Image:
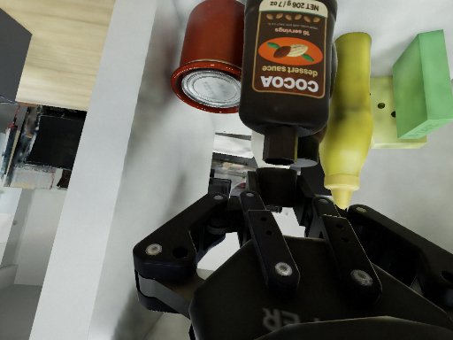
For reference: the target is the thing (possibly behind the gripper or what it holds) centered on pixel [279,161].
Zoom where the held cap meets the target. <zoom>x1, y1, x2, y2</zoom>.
<zoom>230, 150, 330, 250</zoom>
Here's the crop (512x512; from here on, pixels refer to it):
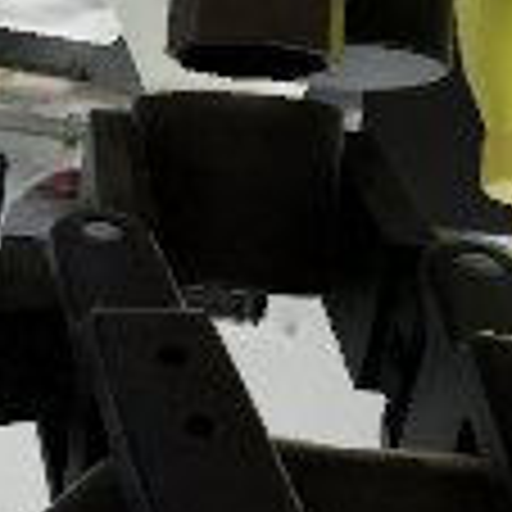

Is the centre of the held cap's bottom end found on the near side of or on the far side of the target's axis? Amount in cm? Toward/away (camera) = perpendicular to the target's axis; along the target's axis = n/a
Unclear from this view: probably between 0.30 cm to the near side and 0.90 cm to the far side. I'd look again from closer, or from another side.

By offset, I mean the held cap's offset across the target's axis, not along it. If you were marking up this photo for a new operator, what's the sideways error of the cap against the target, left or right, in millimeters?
Left, 1.7 mm

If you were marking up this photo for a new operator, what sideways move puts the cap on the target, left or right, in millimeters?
Right, 1.7 mm

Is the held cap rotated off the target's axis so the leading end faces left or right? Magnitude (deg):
0°

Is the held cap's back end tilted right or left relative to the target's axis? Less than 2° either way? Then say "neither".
neither

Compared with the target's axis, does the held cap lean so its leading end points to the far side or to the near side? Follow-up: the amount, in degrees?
near side, 4°

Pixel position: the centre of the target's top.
[251, 62]

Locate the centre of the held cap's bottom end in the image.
[236, 105]

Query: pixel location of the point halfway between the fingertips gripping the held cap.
[217, 178]

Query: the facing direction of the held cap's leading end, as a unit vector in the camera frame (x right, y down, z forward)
[0.09, -0.99, 0.11]

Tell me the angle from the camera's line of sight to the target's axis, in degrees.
76°

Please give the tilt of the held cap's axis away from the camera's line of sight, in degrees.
83°

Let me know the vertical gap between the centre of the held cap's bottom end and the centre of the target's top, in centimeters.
0.64 cm

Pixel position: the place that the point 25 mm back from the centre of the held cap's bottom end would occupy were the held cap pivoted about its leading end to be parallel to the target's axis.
[222, 276]

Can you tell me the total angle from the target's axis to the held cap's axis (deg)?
4°

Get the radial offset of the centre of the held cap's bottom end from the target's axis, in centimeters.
0.19 cm
